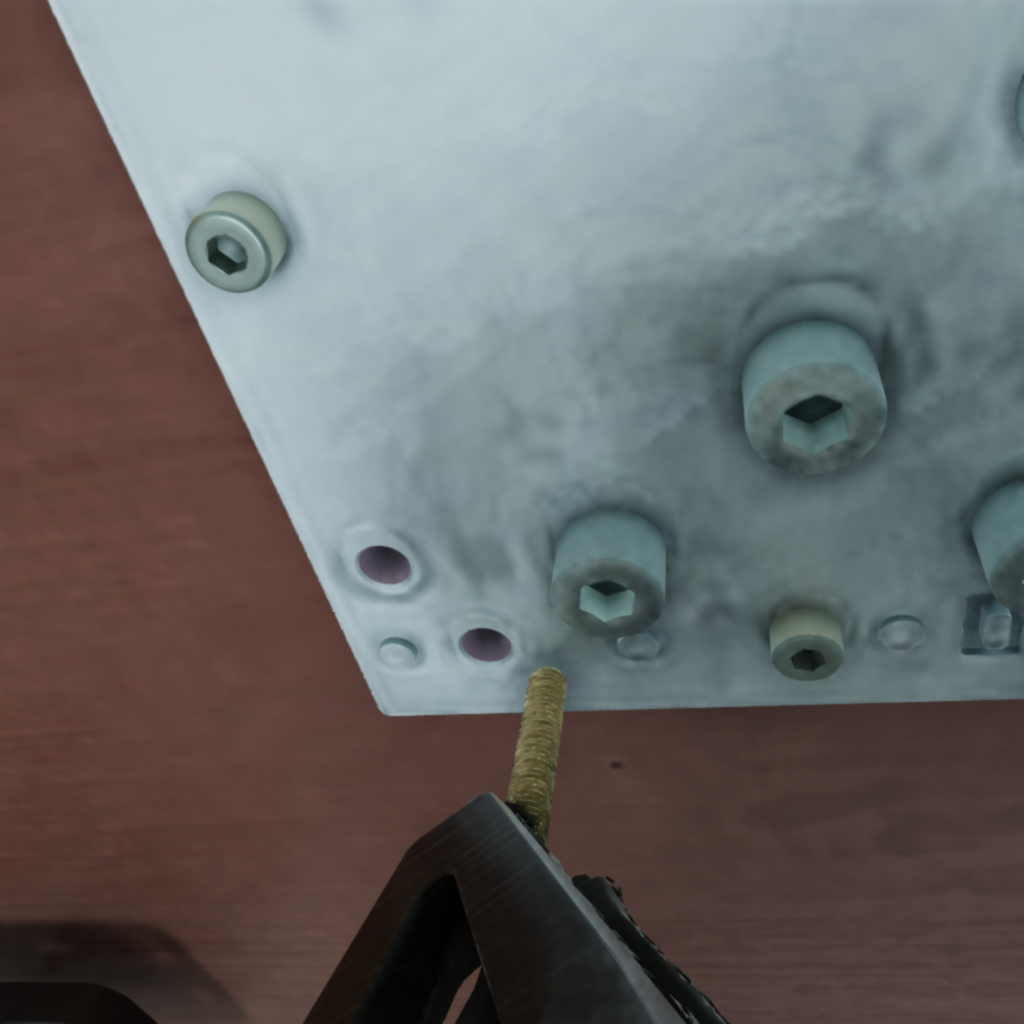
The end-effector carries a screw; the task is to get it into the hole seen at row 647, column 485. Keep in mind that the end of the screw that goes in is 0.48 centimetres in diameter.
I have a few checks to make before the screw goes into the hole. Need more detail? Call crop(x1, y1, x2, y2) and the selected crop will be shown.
crop(440, 540, 810, 910)
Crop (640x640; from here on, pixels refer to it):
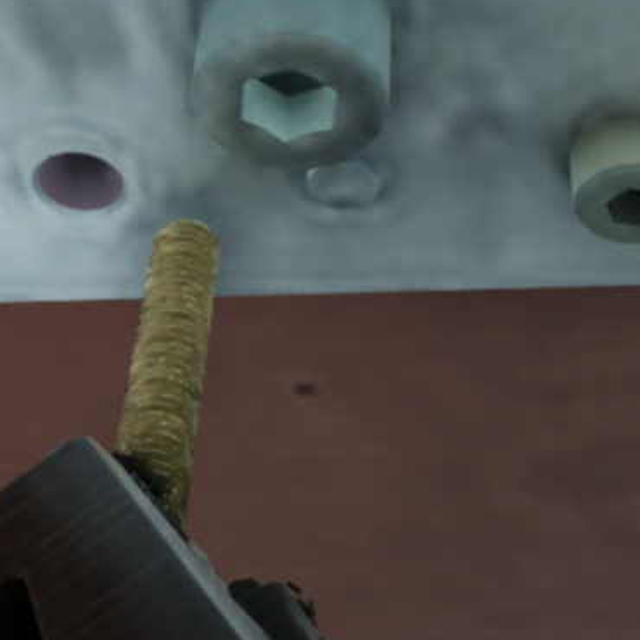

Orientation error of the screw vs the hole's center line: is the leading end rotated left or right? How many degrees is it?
Right, 1°

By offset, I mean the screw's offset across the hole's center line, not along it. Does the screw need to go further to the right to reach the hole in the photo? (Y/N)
N

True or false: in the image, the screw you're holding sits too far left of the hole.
False

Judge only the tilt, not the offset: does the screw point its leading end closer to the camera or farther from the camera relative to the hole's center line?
Farther

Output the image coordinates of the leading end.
[187, 237]

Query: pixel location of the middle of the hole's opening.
[79, 185]

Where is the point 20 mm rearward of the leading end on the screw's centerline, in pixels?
[155, 436]

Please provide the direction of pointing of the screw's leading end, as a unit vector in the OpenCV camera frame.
[0.13, -0.48, 0.87]

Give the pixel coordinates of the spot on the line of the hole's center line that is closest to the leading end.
[71, 221]

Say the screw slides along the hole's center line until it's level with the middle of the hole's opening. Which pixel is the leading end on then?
[192, 201]
